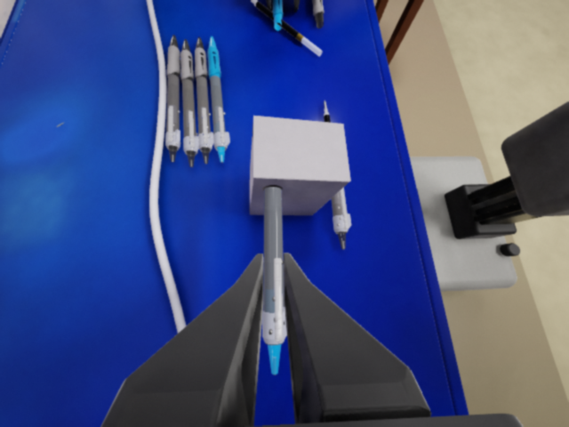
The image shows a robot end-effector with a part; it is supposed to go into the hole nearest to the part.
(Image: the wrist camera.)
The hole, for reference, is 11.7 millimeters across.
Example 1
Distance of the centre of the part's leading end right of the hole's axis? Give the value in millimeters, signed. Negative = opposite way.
0

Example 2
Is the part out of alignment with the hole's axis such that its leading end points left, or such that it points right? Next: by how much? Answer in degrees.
1° right

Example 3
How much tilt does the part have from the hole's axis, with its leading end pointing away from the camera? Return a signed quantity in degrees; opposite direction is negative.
-1

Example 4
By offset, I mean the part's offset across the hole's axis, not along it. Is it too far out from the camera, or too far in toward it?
Too far in toward the camera, 3 mm.

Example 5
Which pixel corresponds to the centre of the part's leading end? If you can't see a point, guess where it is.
(272, 189)

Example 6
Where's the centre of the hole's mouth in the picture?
(272, 189)

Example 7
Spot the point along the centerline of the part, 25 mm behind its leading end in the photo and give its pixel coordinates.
(273, 233)

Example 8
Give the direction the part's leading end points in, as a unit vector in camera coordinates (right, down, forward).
[-0.03, -0.97, 0.26]

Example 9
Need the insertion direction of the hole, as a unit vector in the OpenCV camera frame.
[-0.04, -0.96, 0.27]

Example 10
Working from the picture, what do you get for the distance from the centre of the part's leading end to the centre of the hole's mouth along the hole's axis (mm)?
2

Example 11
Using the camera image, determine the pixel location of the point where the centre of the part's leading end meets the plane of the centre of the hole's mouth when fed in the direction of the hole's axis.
(272, 187)
